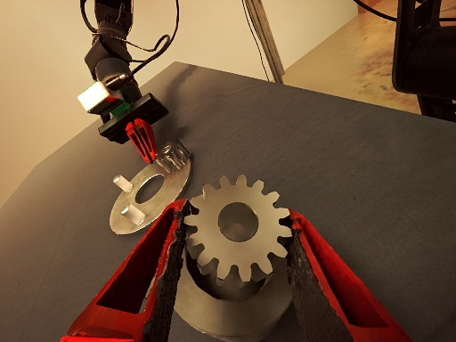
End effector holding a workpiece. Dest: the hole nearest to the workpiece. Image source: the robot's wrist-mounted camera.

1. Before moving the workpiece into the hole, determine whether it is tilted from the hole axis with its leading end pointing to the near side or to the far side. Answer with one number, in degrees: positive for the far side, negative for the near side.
6
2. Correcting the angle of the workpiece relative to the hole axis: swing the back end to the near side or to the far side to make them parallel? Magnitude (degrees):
far side, 6°
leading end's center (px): (233, 238)
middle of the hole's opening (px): (230, 248)
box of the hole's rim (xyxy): [184, 207, 275, 300]
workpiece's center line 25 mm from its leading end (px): (238, 221)
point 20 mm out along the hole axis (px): (235, 233)
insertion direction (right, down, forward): [-0.09, 0.62, 0.78]
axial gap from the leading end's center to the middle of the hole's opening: 11.9 mm
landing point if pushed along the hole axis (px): (230, 246)
